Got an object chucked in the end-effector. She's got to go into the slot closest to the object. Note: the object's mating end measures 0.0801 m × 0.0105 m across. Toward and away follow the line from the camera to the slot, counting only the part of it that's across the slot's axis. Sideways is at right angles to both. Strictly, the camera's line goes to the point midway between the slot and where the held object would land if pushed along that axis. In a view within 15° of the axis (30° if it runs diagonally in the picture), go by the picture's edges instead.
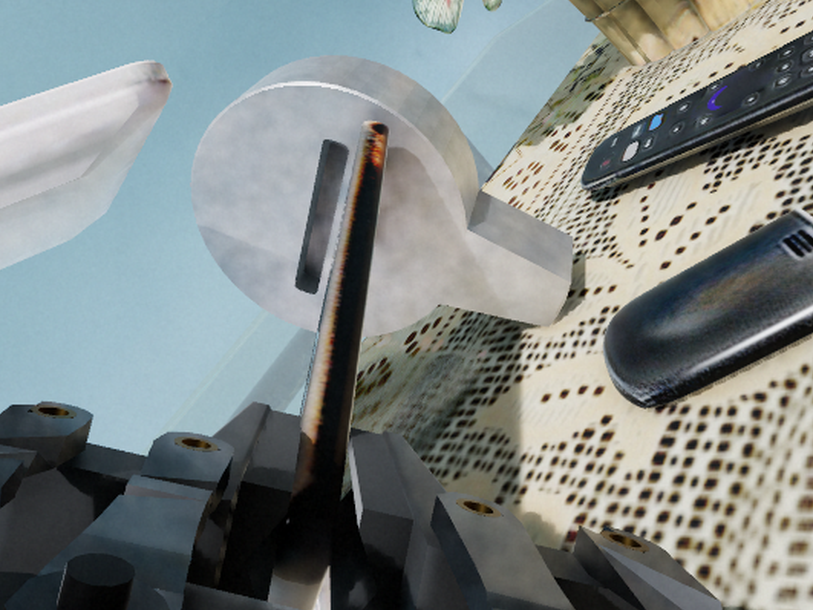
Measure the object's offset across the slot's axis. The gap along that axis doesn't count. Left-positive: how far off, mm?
-8.0 mm

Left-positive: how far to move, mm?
8.0 mm

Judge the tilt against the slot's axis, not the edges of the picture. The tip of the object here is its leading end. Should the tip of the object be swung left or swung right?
It should be swung right.

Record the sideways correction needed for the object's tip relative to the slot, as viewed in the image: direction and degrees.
Right, 12°

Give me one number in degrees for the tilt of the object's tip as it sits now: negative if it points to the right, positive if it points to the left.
+12°

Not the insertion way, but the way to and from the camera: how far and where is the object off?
25.2 mm too close to the camera

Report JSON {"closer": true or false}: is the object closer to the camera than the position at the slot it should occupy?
{"closer": true}
